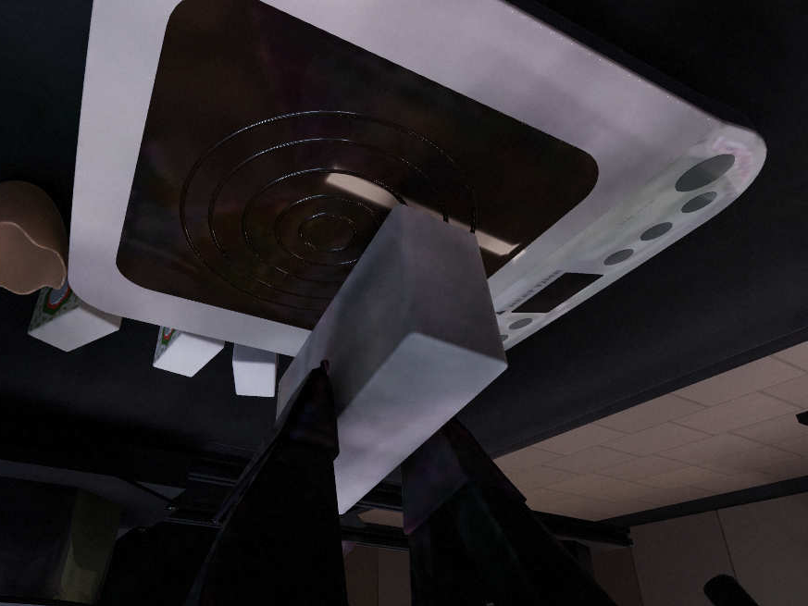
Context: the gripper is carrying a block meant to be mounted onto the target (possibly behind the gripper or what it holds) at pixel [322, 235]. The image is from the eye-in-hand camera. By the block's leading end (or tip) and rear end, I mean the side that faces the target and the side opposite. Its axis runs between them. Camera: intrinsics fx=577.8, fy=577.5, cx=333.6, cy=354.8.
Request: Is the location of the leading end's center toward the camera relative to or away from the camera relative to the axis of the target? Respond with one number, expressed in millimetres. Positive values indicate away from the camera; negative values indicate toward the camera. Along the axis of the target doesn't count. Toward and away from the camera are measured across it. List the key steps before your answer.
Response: Leading end at x=364, y=319, target at x=322, y=235
Gap along the axis ≈ 37.1 mm
Pushed straight on, it lands at x=363, y=207
Its miss has a component of 28.3 px toward the camera
Scale that way ≈ 2.32 px/mm
Offset = 28.3 / 2.32 = 12.2 mm
Final answer: -12.2

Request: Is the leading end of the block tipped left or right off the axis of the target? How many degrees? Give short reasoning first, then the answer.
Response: Leading end at x=364, y=319
30 mm back along its center line: x=368, y=418
If it were straight, that would be at x=364, y=431
The difference has a component of 2.5 px right
At about 4.48 px/mm, that's 2.5 / 4.48 = 0.6 mm
Its rear end leans asin(0.6 / 30) = 1° that way, so its leading end points left
Final answer: left, 1 degree

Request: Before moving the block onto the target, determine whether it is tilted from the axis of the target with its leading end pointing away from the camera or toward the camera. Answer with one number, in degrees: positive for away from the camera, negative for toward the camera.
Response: 12

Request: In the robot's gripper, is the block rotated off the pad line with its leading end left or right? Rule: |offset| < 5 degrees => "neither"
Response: neither

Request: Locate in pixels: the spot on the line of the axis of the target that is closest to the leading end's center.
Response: x=318, y=342

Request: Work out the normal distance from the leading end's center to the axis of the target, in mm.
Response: 17.0 mm
